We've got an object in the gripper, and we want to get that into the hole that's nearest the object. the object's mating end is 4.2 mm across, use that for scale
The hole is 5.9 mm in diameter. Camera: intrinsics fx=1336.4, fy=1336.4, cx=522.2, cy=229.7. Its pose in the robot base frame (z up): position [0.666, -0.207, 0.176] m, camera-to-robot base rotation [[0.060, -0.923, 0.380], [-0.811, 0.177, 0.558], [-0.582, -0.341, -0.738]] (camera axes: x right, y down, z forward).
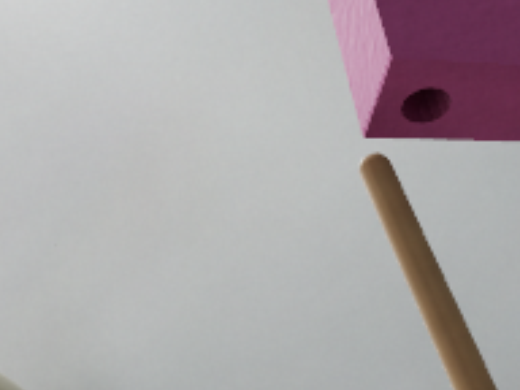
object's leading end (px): (369, 155)
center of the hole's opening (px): (426, 105)
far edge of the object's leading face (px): (371, 162)
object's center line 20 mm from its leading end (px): (438, 308)
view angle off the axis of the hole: 49.2°
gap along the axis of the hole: 5 mm
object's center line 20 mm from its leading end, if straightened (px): (406, 298)
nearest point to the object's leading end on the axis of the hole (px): (435, 135)
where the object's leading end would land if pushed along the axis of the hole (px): (361, 126)
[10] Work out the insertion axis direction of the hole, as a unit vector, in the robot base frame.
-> [0.92, 0.39, 0.00]
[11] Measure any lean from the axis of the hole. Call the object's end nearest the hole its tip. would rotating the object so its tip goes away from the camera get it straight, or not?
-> yes
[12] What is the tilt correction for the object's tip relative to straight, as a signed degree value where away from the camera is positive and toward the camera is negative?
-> +14.7°
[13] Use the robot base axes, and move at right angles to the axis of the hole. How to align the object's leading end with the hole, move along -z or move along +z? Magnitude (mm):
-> -z, 4 mm
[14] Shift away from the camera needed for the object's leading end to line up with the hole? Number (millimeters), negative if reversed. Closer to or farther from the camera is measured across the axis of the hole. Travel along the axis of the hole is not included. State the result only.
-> -1
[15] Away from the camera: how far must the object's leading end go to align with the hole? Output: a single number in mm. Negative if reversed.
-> -1
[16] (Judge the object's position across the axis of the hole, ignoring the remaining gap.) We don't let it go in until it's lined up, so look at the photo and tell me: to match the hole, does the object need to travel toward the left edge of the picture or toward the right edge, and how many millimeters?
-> Toward the right edge, 8 mm
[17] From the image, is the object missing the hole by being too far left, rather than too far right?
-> Yes
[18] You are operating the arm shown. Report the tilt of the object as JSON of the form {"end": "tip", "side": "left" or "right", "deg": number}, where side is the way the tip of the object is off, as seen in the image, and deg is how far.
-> {"end": "tip", "side": "left", "deg": 8.6}
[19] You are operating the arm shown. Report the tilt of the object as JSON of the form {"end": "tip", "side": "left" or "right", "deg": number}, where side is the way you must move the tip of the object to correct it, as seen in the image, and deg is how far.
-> {"end": "tip", "side": "right", "deg": 8.6}
